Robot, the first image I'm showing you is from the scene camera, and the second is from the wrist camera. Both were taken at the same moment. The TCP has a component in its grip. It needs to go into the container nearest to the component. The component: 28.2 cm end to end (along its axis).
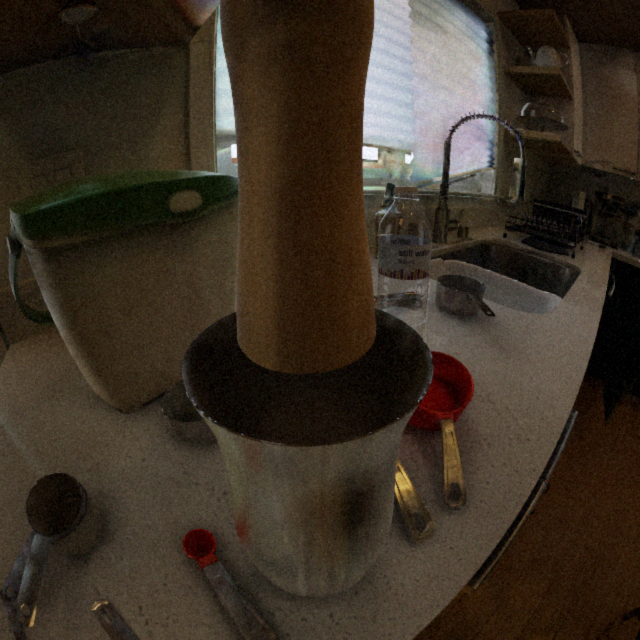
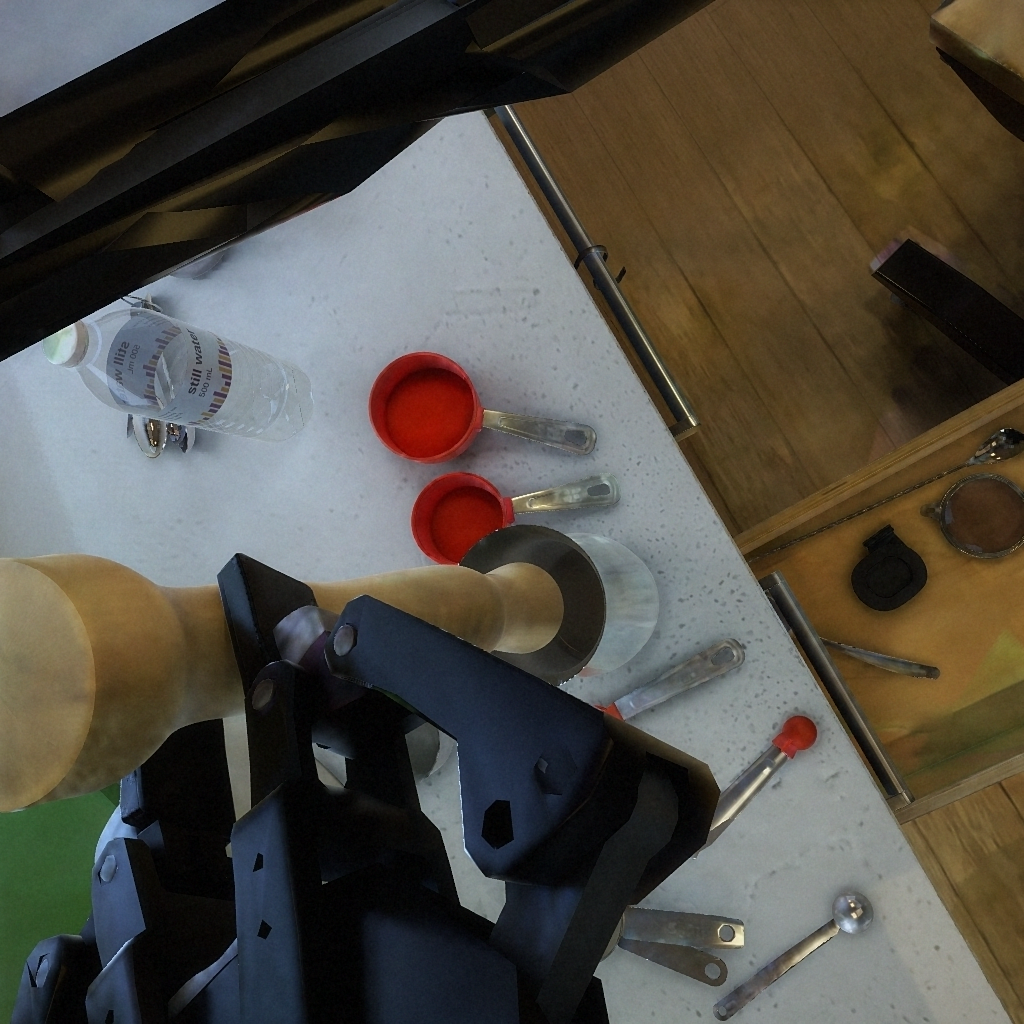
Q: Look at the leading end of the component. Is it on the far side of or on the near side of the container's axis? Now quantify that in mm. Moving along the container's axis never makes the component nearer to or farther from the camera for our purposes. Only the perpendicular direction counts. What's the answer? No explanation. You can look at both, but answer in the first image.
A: 0 mm
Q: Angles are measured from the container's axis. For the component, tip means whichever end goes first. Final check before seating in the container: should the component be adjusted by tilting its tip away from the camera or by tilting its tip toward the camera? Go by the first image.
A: It should be adjusted by tilting its tip 2° toward the camera.
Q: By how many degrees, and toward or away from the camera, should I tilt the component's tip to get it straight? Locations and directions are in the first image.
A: 2 degrees, toward the camera.
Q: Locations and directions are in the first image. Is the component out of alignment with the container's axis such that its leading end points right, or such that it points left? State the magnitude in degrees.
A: 1° right
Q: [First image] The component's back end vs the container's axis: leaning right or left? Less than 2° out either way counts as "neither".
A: neither
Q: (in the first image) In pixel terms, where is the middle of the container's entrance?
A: x=306, y=350
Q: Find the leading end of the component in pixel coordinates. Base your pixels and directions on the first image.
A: x=306, y=334
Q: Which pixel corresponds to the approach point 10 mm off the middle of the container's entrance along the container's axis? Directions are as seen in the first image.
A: x=306, y=322
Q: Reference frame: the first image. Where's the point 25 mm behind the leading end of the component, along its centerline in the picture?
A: x=302, y=256
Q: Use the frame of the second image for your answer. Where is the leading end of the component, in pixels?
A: x=520, y=607
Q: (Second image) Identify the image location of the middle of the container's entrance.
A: x=524, y=607
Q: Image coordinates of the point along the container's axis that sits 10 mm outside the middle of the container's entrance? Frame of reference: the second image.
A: x=518, y=607
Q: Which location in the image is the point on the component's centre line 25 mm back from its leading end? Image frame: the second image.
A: x=504, y=610
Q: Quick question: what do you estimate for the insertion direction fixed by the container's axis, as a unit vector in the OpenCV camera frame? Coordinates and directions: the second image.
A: [0.32, 0.09, 0.94]
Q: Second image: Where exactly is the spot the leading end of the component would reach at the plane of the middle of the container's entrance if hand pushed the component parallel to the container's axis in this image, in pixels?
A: x=524, y=607
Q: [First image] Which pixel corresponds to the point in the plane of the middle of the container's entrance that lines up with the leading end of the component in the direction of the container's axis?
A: x=307, y=349
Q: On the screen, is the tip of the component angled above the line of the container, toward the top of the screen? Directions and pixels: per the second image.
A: Yes
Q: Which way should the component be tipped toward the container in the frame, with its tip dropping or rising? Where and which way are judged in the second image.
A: dropping
